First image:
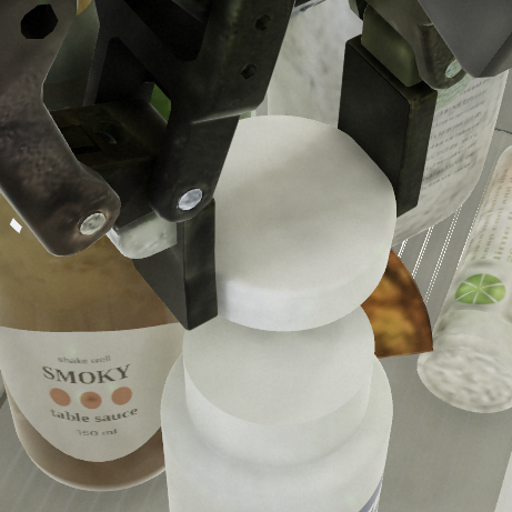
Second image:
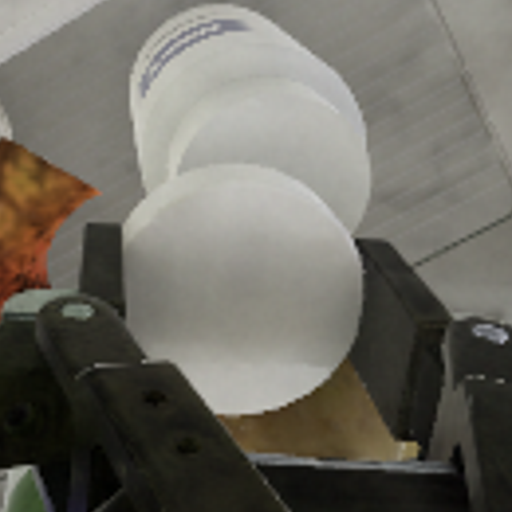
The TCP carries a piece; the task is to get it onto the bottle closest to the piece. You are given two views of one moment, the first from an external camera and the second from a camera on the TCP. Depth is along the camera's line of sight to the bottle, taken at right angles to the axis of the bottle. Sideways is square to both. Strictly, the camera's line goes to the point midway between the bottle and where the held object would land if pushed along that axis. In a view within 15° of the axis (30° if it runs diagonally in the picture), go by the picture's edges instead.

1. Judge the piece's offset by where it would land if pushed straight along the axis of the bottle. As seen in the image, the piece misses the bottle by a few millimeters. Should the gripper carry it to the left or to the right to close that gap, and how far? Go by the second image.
To the right, 15.4 mm

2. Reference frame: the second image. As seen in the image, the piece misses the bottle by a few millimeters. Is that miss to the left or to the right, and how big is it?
To the left, 15.4 mm

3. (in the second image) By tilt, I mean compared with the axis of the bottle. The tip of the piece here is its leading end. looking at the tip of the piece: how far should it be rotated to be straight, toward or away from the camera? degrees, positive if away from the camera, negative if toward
-4.1°

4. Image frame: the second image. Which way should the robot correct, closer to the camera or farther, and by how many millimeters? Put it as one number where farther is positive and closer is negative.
-7.5 mm

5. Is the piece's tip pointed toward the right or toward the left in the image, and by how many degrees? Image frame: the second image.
Toward the left, 1.9°

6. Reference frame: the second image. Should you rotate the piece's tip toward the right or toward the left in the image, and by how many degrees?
Toward the right, 1.9°

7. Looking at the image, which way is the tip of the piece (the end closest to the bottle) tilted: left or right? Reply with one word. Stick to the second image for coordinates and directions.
left
